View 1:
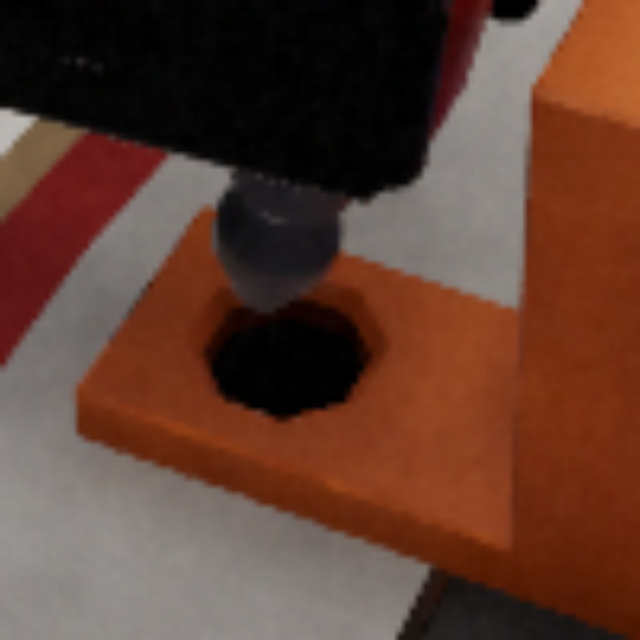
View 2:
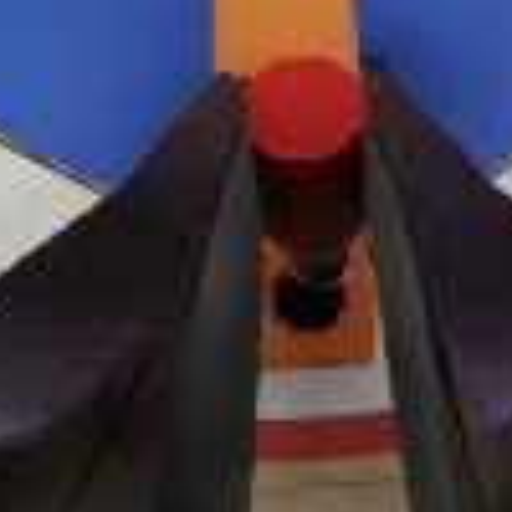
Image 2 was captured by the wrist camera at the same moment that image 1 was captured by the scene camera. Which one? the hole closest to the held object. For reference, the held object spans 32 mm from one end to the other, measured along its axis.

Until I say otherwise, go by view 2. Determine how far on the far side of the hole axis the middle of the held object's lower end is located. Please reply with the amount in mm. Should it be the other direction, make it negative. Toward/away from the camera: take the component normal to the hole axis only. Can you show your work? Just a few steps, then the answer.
View 2: lower end at [324, 282], hole at [307, 294]
View 1: lower end at [260, 293], hole at [287, 342]
Let g be the gap along the axis, d the offset away from view 2's camera, and s the offset to the right in view 2
s ≈ 2.1 mm
In view 2 it looks 0.9 mm out along the axis: 0.33 g + 0.94 d - 0.02 s = 0.9
In view 1 it looks 2.1 mm out along the axis: 0.71 g - 0.2 d - 0.68 s = 2.1
Solving: g = 4.8 mm, d = -0.7 mm
Answer: -0.7
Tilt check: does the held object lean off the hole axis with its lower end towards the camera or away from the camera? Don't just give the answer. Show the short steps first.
Lower end at [324, 282]
30 mm back along its center line: [303, 115]
If it were straight, that would be at [305, 173]
The difference has a component of 60.3 px away from the camera
At about 9.85 px/mm, that's 60.3 / 9.85 = 6.1 mm
Its upper end leans asin(6.1 / 30) = 12° that way, so its lower end points towards the camera
Answer: Towards
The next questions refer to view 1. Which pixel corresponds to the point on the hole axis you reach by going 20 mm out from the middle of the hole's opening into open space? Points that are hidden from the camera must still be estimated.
[287, 10]
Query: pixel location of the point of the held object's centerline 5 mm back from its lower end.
[280, 220]
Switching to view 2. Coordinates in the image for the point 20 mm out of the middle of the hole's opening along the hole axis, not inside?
[293, 229]
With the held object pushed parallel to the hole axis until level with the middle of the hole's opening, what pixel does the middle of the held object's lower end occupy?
[327, 296]
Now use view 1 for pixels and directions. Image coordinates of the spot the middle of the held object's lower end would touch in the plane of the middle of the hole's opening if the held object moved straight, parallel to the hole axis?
[260, 370]
